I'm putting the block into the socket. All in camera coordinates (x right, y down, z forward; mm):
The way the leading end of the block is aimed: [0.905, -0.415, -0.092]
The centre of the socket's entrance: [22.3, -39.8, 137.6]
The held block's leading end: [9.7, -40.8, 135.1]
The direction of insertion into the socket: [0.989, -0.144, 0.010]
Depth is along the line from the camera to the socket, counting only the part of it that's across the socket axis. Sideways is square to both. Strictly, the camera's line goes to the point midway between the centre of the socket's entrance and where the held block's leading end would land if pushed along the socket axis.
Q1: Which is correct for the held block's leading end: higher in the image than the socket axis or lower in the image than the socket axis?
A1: Higher
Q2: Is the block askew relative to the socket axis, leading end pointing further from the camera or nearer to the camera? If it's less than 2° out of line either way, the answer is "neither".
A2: neither
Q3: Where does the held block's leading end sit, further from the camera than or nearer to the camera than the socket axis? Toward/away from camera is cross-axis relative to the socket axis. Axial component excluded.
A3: Nearer
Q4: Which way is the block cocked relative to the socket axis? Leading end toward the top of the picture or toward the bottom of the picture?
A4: Up
